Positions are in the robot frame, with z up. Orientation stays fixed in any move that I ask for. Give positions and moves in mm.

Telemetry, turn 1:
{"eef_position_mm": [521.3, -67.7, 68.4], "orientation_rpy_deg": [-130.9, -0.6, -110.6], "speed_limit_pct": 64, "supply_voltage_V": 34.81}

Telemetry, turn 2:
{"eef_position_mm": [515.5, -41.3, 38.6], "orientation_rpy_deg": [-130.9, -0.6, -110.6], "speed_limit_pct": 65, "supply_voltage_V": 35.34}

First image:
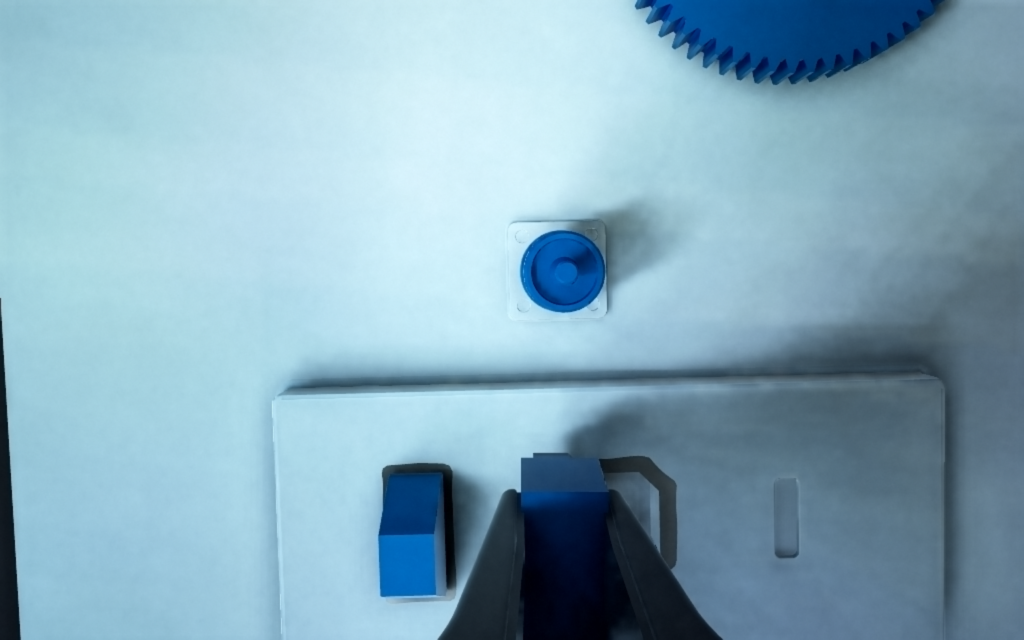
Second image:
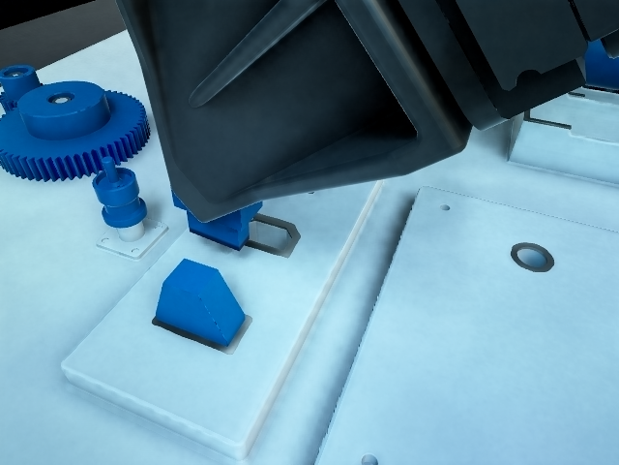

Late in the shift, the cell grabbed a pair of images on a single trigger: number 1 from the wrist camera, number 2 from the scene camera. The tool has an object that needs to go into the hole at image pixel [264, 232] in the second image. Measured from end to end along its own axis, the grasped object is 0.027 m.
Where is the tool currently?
[515.5, -41.3, 38.6]

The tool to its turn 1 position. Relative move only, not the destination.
[5.8, -26.4, 29.8]

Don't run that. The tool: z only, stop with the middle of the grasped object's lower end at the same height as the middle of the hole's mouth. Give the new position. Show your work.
Now at [515.5, -41.3, 38.6]
Move by [0.0, 0.0, -8.5]
x: 515.5 + 0.0 = 515.5
y: -41.3 + 0.0 = -41.3
z: 38.6 - 8.5 = 30.1
So: [515.5, -41.3, 30.1]

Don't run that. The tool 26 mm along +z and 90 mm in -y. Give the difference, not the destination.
[0.0, -90.0, 26.0]
